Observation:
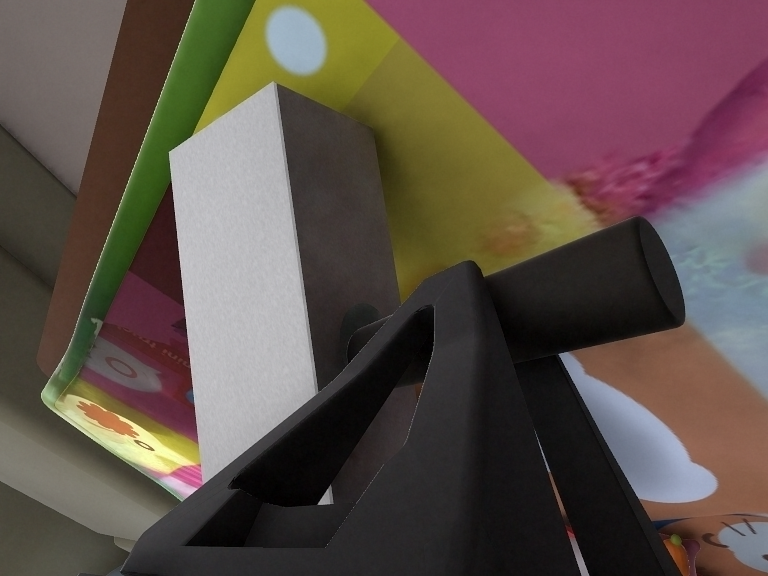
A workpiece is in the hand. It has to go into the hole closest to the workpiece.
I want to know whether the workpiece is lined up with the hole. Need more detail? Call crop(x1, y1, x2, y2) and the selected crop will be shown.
crop(220, 146, 650, 576)
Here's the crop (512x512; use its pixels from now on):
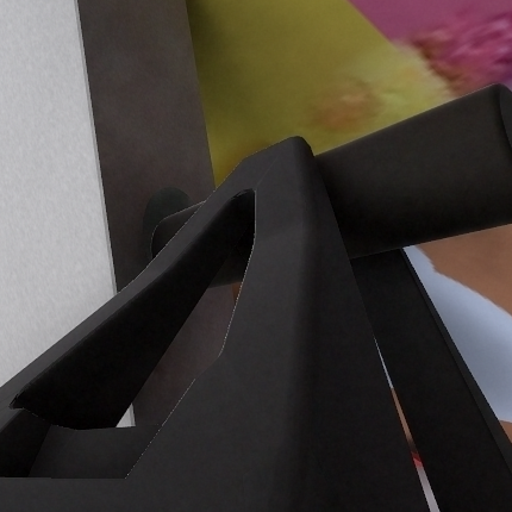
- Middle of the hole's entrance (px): [176, 236]
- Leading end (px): [179, 254]
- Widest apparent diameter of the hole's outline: 101 px
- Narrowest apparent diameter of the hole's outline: 62 px
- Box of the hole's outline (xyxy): [142, 186, 206, 287]
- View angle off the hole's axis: 51.7°
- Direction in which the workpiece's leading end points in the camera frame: [-0.70, 0.31, 0.65]
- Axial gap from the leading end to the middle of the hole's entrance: 2.3 mm
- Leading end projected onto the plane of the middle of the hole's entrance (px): [171, 255]

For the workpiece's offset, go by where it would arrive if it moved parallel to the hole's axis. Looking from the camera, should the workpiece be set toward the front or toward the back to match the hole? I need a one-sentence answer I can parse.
It should be set toward the back.

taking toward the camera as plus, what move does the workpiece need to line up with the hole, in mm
-3.0 mm

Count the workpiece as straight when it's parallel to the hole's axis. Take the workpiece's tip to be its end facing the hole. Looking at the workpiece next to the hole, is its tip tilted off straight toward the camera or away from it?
Its tip is tilted off away from the camera.

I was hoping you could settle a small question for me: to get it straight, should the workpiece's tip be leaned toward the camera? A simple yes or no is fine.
Yes

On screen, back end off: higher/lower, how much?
Higher, 6.2°

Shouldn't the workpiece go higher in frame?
Yes
